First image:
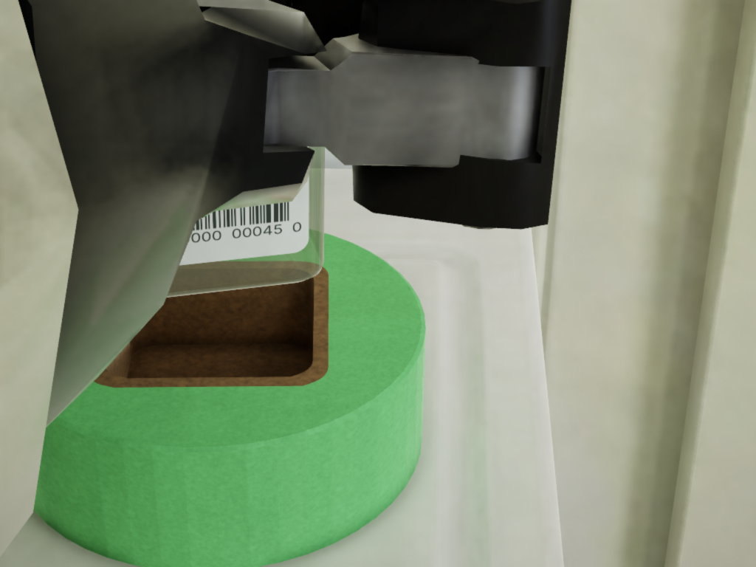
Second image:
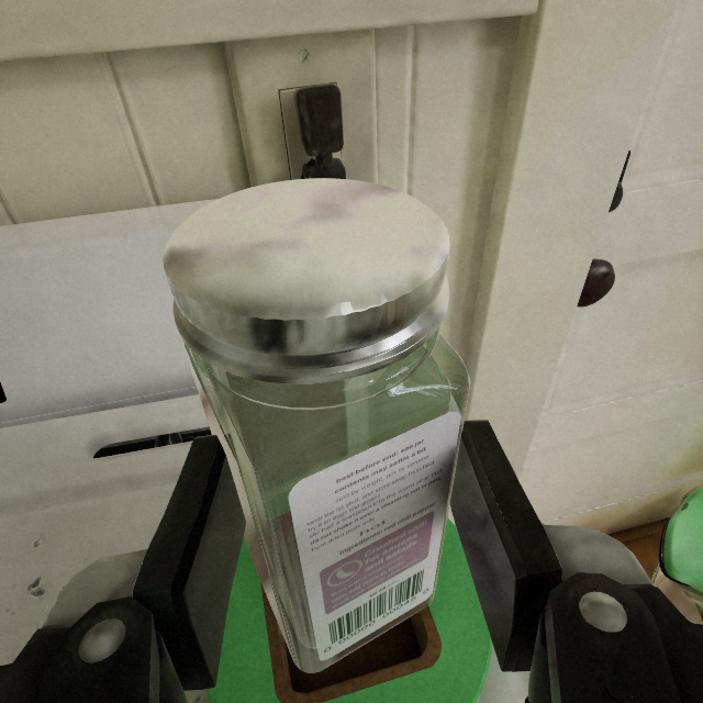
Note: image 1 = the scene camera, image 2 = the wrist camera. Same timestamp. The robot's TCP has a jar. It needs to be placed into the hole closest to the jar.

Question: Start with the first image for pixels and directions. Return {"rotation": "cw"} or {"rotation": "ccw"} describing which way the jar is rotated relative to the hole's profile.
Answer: {"rotation": "ccw"}
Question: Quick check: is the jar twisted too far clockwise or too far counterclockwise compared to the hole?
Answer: counterclockwise
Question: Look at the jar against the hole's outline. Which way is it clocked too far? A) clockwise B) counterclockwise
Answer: B
